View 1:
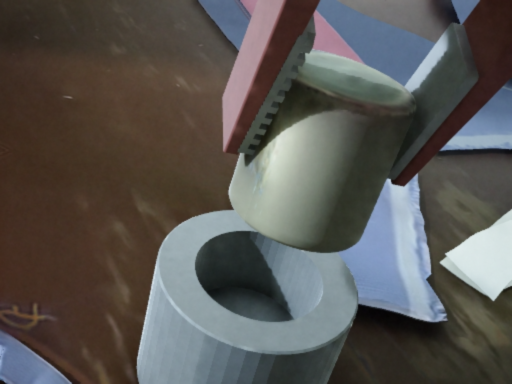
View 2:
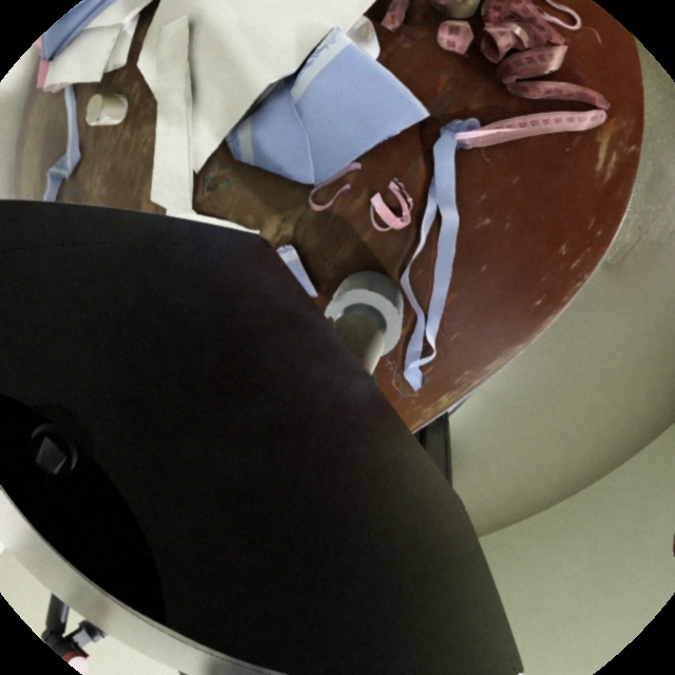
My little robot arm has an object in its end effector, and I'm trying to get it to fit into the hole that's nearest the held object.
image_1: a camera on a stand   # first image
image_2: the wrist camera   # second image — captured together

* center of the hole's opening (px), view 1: [259, 273]
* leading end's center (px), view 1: [294, 214]
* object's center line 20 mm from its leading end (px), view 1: [318, 150]
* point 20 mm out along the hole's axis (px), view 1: [275, 221]
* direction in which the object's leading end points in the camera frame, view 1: [-0.29, 0.84, 0.45]
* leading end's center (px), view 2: [357, 338]
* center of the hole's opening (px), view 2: [361, 326]
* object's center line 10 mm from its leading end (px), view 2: [352, 345]
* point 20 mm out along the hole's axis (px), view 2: [357, 339]
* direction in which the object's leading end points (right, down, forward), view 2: [0.36, -0.48, 0.80]
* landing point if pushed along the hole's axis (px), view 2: [363, 320]
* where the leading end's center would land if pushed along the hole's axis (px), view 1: [272, 283]
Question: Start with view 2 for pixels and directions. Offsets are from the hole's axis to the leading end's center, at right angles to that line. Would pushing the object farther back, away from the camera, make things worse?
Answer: No
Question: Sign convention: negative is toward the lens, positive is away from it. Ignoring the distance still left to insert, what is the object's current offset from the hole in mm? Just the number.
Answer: -4.9
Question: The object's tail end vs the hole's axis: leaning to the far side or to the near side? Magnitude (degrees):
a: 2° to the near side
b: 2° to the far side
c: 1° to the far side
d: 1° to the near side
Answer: b
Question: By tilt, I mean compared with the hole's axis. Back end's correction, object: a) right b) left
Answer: a
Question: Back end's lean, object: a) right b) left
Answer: b
